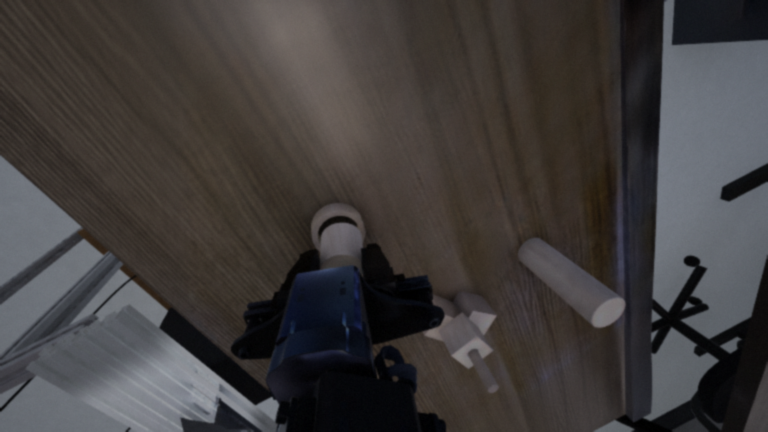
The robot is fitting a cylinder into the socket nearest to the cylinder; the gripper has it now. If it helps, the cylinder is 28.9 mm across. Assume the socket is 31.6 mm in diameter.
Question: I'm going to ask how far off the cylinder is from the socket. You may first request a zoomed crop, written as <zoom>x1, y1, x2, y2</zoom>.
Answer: <zoom>290, 180, 410, 300</zoom>
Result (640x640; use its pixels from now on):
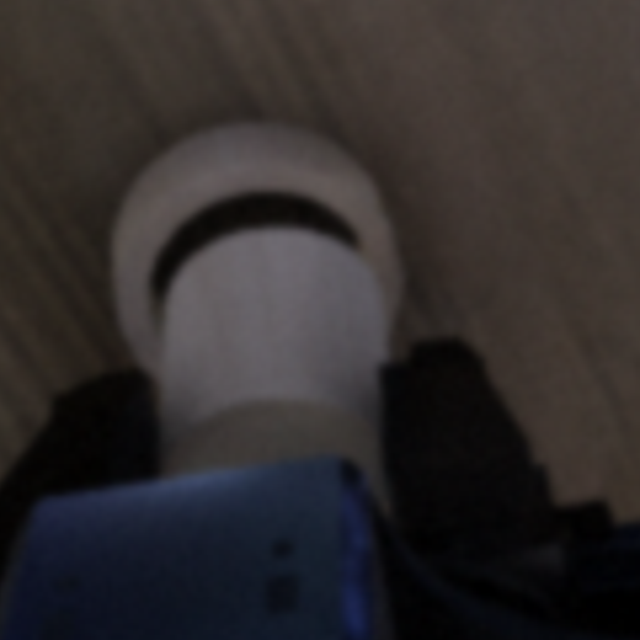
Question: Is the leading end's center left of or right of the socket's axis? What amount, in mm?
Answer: 1.2 mm right
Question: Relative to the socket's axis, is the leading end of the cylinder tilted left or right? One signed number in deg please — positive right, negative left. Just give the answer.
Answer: 8
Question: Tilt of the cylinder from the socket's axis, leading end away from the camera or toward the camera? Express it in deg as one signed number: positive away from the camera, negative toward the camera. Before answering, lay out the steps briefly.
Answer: If it were straight, the cylinder would be seen about 30° from end-on
It's seen about 43° from end-on
Its back end leans 43 - 30 = 13° away from the camera, so its leading end points toward the camera
=> -13
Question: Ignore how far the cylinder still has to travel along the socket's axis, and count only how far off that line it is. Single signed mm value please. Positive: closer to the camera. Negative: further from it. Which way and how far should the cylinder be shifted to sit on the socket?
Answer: -5.0
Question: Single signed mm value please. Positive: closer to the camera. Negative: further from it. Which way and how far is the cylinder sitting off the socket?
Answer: 5.0
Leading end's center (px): (275, 308)
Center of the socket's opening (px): (262, 293)
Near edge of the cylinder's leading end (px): (253, 227)
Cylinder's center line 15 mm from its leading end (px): (277, 388)
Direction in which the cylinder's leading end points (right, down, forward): [-0.13, -0.63, 0.77]
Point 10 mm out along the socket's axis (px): (270, 328)
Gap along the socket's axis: 13.4 mm
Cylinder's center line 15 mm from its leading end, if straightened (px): (288, 366)
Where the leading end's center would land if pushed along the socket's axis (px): (264, 261)
